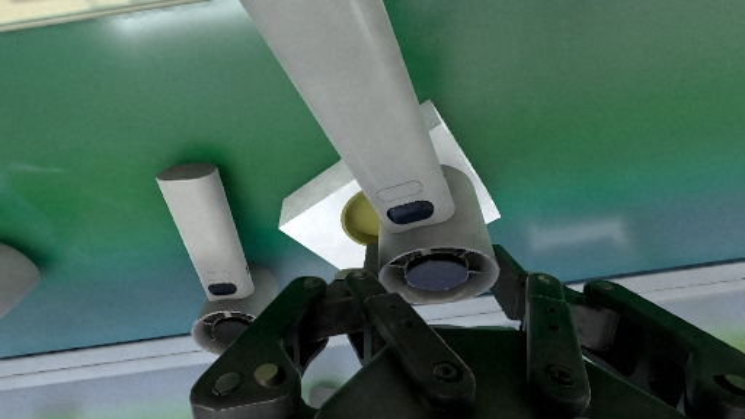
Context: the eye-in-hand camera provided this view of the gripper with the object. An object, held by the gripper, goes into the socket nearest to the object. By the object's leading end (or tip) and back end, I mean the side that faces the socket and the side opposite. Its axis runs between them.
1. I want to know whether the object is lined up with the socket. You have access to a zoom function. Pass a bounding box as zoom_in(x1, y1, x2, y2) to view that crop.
zoom_in(320, 70, 590, 340)
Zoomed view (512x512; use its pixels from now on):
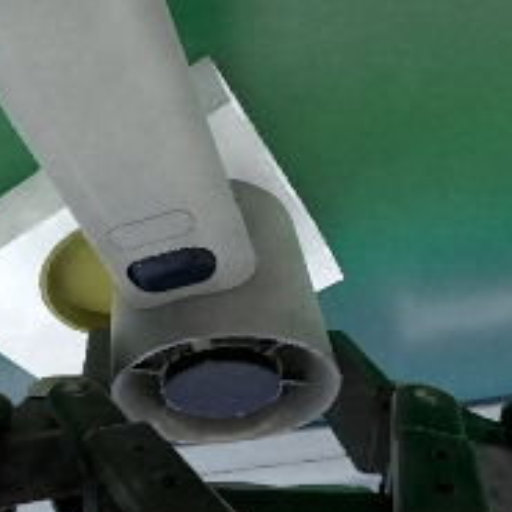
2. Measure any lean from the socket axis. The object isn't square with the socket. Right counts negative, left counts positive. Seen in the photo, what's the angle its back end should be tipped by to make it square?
-7°
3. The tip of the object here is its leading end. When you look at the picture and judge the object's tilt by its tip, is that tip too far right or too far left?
The tip is too far right.
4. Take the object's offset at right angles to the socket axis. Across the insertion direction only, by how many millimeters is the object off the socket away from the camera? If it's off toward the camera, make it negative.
-19.5 mm
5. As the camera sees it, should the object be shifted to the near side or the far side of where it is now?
the far side
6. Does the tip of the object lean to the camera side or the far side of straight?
It leans to the camera side, by 4°.
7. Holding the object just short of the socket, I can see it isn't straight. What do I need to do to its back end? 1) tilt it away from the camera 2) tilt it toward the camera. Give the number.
2
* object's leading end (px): [202, 242]
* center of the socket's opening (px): [127, 282]
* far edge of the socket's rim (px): [142, 331]
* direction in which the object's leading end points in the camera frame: [0.02, -0.76, 0.65]
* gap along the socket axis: 8.9 mm
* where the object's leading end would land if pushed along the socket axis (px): [196, 223]
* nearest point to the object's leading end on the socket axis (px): [131, 300]
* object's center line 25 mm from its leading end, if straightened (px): [220, 300]
